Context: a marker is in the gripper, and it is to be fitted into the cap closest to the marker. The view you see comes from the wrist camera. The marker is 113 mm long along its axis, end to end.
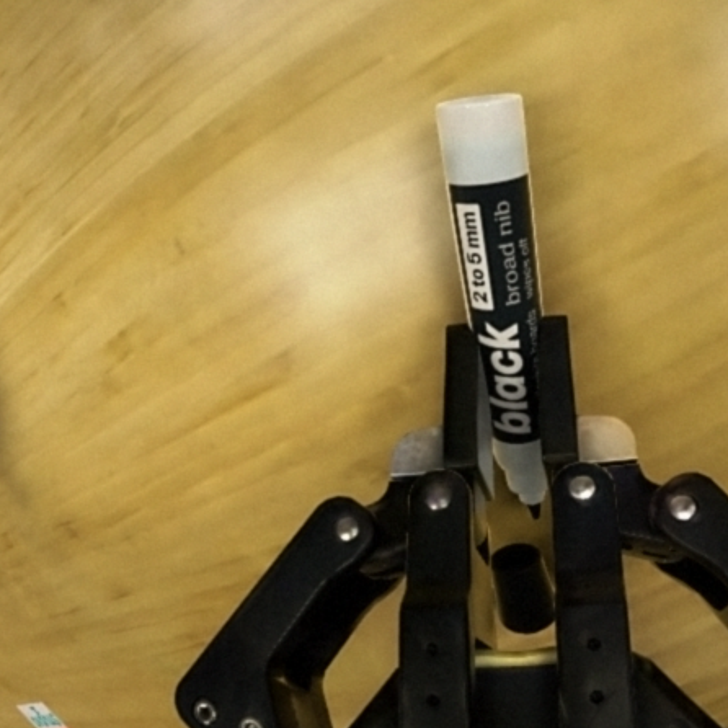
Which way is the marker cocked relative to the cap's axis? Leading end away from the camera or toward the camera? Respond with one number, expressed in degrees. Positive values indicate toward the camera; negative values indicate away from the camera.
-11

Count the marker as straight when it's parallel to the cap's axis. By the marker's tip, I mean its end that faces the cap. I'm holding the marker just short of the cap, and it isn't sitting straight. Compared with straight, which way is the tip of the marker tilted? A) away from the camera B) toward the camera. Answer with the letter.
A

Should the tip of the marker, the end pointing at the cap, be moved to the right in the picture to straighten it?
Yes

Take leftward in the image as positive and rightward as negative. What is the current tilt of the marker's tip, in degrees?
2°
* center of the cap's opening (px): (515, 558)
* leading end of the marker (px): (535, 515)
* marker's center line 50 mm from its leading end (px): (513, 366)
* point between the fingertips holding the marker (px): (511, 343)

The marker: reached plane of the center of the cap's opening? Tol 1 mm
no
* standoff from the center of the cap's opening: 13.7 mm
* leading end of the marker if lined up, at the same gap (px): (506, 521)
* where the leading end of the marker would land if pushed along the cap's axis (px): (543, 553)
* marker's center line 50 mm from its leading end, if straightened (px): (502, 352)
